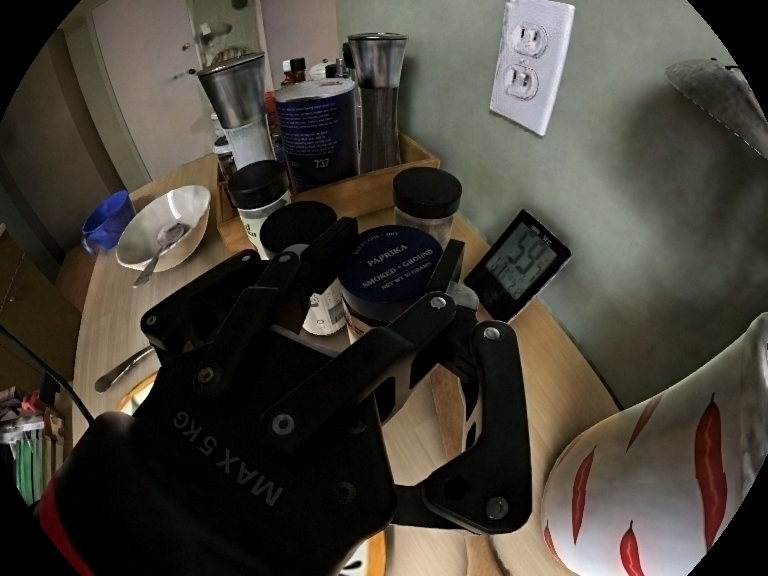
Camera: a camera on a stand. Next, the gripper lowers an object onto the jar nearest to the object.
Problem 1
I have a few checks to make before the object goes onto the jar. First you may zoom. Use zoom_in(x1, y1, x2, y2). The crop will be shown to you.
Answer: zoom_in(340, 220, 500, 380)
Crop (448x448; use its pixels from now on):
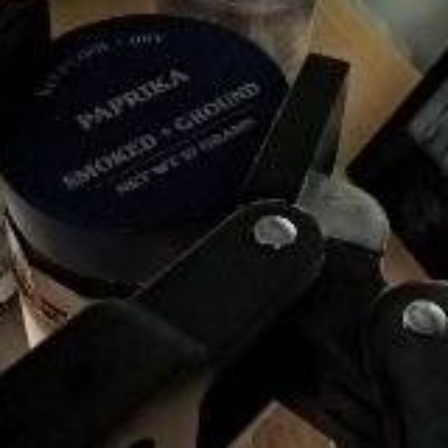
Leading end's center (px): [146, 161]
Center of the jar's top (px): [129, 194]
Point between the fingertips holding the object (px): [174, 63]
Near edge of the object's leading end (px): [144, 285]
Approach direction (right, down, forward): [0.00, 0.59, 0.80]
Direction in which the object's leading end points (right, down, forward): [0.09, 0.63, 0.77]
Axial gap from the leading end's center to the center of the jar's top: 5.8 mm
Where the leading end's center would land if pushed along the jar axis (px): [146, 181]
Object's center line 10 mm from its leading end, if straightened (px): [148, 123]
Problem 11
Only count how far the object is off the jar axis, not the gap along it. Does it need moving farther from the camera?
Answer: No.
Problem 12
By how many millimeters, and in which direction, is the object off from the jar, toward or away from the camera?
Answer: 2.7 mm away from the camera
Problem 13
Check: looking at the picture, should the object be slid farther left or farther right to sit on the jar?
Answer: Farther left
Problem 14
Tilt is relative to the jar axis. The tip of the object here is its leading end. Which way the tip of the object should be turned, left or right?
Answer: It should be turned to the left.
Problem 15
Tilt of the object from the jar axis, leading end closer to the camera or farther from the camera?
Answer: Closer
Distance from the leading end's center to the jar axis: 4.0 mm
